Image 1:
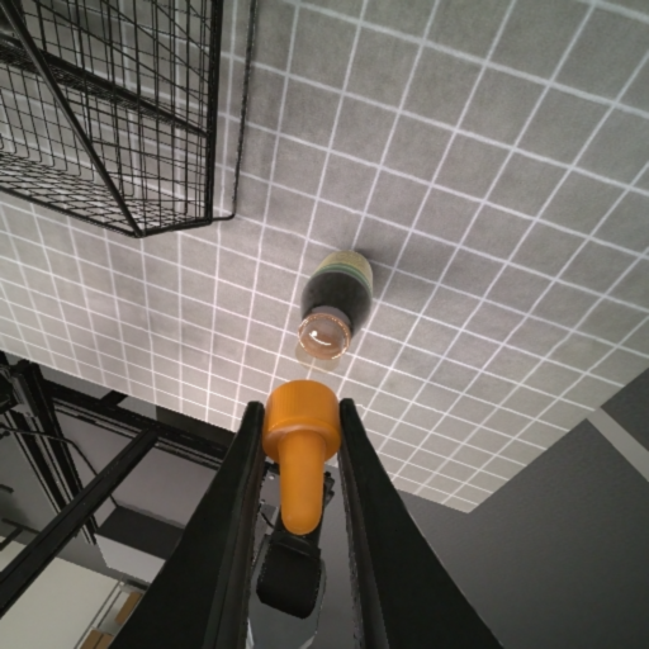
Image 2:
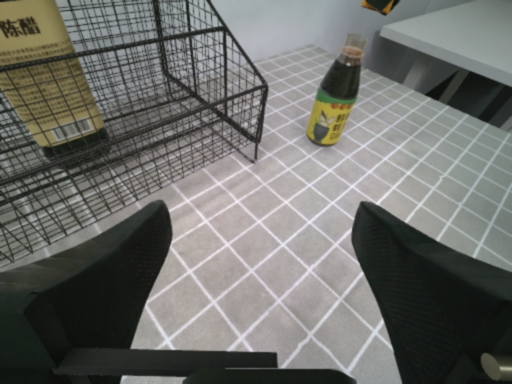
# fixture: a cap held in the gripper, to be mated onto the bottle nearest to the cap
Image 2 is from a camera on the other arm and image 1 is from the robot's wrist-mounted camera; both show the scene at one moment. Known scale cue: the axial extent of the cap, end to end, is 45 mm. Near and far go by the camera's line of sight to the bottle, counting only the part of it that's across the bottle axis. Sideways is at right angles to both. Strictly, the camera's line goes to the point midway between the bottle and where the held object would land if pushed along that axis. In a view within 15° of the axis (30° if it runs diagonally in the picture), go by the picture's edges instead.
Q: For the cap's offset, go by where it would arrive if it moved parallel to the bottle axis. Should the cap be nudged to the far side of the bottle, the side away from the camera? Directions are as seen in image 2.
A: Yes
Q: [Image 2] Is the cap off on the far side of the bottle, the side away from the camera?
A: No
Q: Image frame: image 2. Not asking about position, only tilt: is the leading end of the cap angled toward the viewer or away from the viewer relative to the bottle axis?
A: Toward
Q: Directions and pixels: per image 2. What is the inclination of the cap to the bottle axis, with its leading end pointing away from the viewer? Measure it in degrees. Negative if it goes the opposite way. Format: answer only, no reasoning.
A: -14
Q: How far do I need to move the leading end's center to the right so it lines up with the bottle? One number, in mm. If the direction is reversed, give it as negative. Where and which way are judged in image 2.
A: -7.5
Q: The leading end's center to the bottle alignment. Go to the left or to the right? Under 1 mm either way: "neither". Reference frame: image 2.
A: Left
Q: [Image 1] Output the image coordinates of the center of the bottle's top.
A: [322, 340]
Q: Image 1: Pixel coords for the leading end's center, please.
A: [302, 406]
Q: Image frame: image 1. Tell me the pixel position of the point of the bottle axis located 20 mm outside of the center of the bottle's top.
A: [315, 360]
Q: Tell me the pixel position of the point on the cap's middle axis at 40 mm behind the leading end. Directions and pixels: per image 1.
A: [301, 512]
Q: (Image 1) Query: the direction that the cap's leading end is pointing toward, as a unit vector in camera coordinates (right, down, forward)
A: [-0.07, -0.47, 0.88]
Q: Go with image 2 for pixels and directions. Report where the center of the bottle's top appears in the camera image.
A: [352, 49]
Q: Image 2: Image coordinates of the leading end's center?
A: [374, 9]
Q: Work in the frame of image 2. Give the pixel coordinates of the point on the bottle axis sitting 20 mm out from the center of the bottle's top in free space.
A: [359, 31]
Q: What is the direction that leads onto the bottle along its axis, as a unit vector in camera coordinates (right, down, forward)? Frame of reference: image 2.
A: [-0.10, 0.65, 0.75]
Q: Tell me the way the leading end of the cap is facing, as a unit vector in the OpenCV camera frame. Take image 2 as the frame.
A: [-0.23, 0.78, 0.58]
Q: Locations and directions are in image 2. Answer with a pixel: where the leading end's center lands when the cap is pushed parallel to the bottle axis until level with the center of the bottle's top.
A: [358, 51]
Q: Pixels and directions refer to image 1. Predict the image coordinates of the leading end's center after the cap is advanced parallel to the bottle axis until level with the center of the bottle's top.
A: [321, 351]
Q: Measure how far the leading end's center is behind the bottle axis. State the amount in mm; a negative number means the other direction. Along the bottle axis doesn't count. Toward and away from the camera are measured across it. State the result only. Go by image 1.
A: 7.7
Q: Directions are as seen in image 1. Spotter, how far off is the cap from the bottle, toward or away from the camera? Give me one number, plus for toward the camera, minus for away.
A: -7.7 mm
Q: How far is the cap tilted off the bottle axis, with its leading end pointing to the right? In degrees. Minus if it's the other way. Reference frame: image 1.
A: -14
